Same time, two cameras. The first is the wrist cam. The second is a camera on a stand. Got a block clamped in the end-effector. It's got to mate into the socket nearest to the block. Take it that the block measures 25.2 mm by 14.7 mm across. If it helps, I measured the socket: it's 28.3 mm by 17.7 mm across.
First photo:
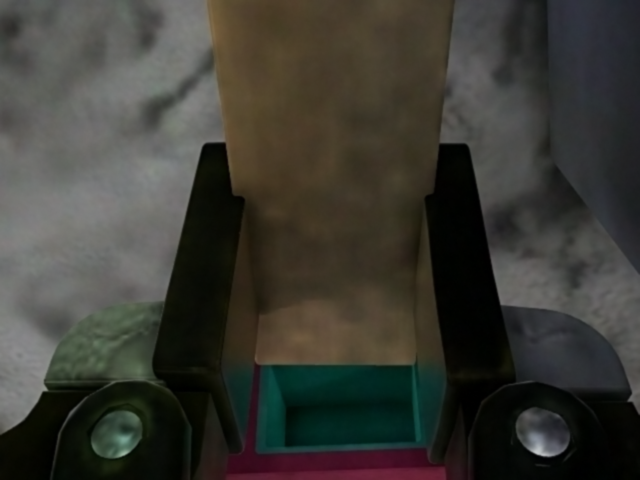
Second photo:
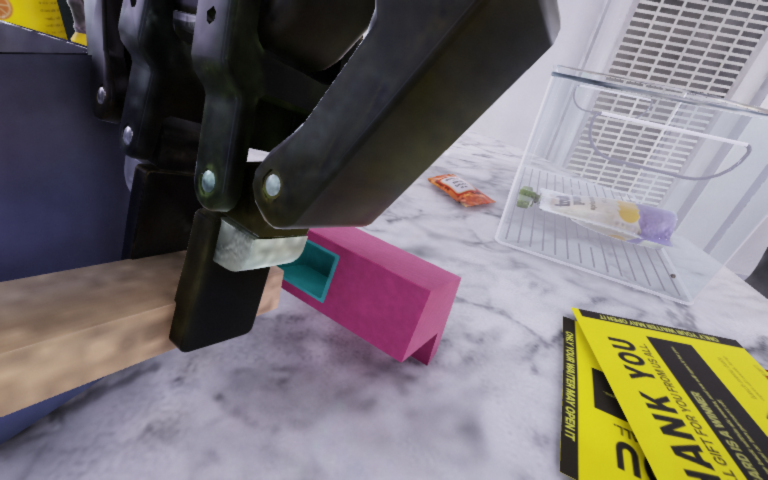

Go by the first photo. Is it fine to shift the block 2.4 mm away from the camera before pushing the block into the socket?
No. That move goes the wrong way. Swing the block's back end 6 degrees left and 11 degrees towards the camera, pivoting on its leading end. Shift the block 2.4 mm towards the camera. Then slide it straight in.
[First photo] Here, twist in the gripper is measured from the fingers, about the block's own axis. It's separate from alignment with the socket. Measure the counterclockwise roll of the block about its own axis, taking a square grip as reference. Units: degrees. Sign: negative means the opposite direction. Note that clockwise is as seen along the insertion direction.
0
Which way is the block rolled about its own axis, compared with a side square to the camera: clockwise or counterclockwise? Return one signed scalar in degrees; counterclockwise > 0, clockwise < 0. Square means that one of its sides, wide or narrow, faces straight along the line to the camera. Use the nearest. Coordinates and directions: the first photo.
-1
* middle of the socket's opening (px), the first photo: (341, 398)
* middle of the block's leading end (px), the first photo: (335, 331)
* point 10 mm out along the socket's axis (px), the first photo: (337, 374)
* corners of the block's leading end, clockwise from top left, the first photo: (263, 299), (408, 299), (415, 366), (255, 366)
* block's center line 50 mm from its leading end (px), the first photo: (331, 44)
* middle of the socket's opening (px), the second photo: (300, 262)
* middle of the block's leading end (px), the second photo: (257, 272)
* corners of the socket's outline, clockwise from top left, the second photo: (281, 228), (335, 257), (320, 298), (269, 267)
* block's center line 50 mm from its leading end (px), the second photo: (72, 324)
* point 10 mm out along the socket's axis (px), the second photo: (283, 264)
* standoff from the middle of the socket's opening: 20.7 mm
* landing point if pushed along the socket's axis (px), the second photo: (297, 267)
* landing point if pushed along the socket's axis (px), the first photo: (344, 386)
